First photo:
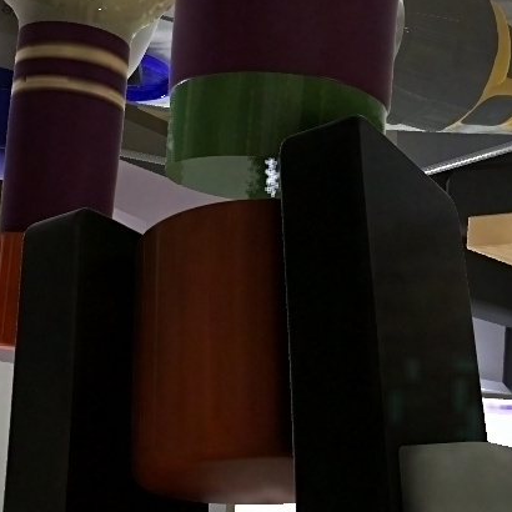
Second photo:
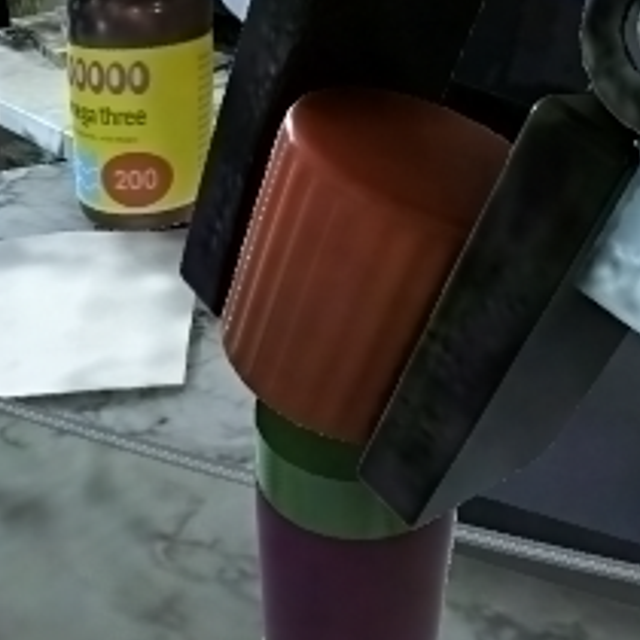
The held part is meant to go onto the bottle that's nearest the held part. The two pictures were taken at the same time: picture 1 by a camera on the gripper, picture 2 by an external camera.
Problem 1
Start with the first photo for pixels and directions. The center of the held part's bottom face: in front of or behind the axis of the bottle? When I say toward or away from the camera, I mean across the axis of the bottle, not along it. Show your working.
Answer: The first photo: leading end at (261, 252), bottle at (272, 183)
The second photo: leading end at (345, 352), bottle at (359, 408)
Let g be the gap along the axis, d the offset away from the first photo's camera, and s the offset to the right in the first photo
s ≈ -0.5 mm
In the first photo it looks 6.6 mm out along the axis: 0.98 g + 0.22 d = 6.6
In the second photo it looks -1.6 mm across the axis (right is positive): -0.98 d + 0.19 s = -1.6
Solving: g = 6.4 mm, d = 1.5 mm
=> behind
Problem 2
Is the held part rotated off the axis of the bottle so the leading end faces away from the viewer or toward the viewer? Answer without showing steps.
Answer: away
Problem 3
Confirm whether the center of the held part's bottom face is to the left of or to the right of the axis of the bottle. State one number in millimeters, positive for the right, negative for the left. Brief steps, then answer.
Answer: Leading end at (261, 252), bottle at (272, 183)
Gap along the axis ≈ 6.4 mm
Pushed straight on, it lands at (266, 186)
Its miss has a component of 5.4 px to the left
Scale that way ≈ 10.47 px/mm
Offset = 5.4 / 10.47 = 0.5 mm
=> -0.5
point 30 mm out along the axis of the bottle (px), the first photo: (246, 508)
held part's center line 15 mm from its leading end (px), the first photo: (265, 406)
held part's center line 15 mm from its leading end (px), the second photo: (402, 219)
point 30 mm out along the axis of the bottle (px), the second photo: (379, 111)
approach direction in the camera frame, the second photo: [-0.11, 0.78, 0.61]
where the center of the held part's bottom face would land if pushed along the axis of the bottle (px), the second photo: (343, 406)
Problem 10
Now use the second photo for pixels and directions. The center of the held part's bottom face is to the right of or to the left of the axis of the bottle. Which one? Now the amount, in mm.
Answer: left, 1.6 mm
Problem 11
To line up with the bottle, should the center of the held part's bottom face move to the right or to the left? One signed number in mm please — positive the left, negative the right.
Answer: -1.6
